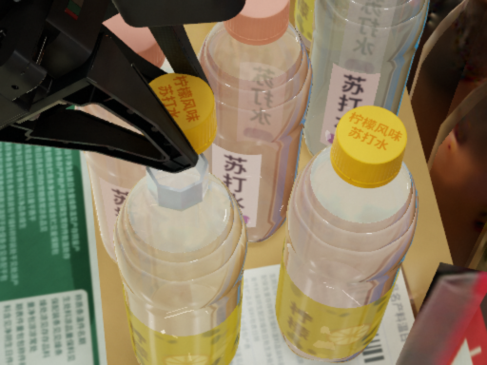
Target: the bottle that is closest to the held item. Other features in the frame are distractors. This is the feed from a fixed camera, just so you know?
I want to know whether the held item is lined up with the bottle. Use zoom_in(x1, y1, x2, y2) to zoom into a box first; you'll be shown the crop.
zoom_in(100, 70, 270, 240)
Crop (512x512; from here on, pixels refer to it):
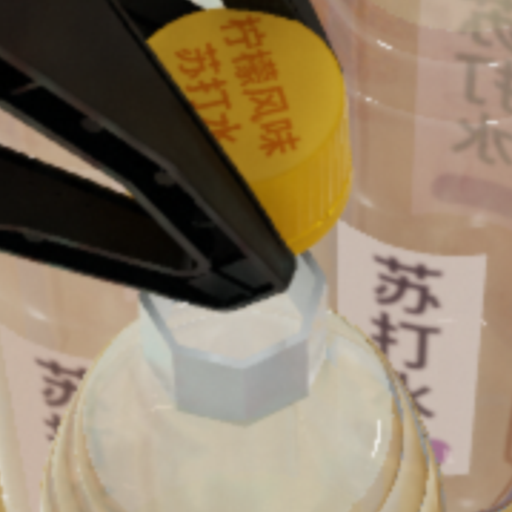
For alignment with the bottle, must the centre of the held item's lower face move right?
no
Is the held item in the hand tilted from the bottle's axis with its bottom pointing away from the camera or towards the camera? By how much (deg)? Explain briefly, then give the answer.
If it were straight, the held item would be seen about 35° from end-on
It's seen about 35° from end-on
Its tail end leans 35 - 35 = 0°
Answer: 0°
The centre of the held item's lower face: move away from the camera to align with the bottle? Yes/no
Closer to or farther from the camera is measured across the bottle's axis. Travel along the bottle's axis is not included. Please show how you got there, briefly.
Bottom at (239, 174), bottle at (232, 287)
Gap along the axis ≈ 5.3 mm
Pushed straight on, it lands at (240, 196)
Its miss has a component of 90.7 px away from the camera
Scale that way ≈ 6.1 px/mm
Offset = 90.7 / 6.1 = 14.9 mm
Answer: no
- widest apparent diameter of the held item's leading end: 228 px
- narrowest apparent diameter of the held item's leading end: 186 px
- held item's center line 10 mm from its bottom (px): (235, 131)
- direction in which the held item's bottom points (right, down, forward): [-0.01, 0.53, 0.85]
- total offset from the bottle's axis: 15.0 mm
